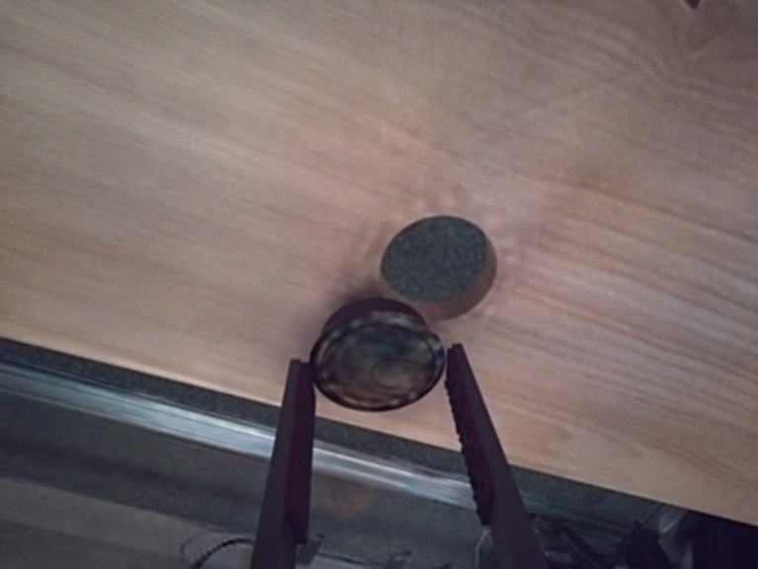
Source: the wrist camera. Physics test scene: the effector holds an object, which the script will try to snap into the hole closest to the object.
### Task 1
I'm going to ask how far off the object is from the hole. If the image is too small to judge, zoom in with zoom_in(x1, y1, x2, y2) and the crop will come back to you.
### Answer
zoom_in(90, 110, 540, 560)
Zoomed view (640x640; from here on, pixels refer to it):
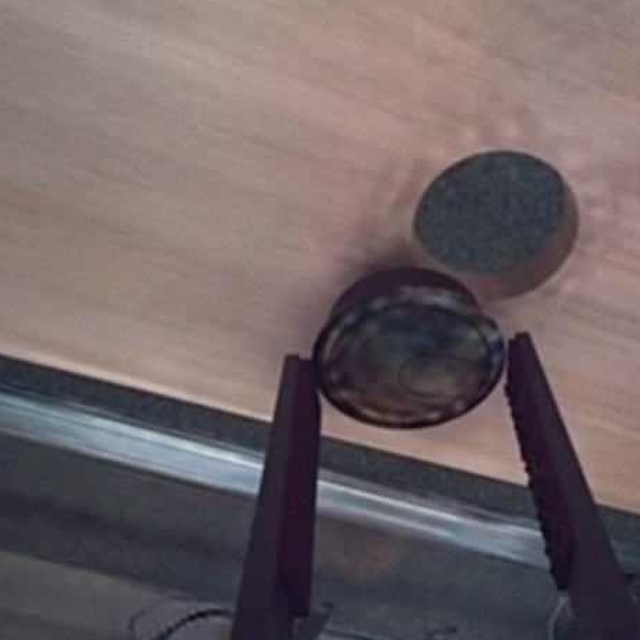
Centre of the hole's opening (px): [496, 230]
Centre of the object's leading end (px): [405, 329]
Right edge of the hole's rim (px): [579, 215]
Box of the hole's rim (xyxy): [413, 152, 579, 301]
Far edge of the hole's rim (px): [505, 300]
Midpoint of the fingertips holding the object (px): [410, 374]
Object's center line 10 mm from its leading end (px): [407, 355]
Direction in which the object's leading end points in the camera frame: [-0.06, -0.56, 0.82]
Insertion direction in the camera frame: [-0.04, -0.47, 0.88]
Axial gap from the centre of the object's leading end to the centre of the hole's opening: 10.1 mm
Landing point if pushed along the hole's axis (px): [404, 309]
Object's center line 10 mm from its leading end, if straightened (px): [406, 352]
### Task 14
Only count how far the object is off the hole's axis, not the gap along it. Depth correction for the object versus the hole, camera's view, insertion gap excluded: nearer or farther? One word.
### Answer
nearer
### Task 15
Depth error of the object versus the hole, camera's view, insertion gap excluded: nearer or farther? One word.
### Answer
farther
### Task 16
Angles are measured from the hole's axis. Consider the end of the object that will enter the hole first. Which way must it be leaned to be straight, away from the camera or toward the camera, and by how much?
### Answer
Away from the camera, 6°
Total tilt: 6 degrees
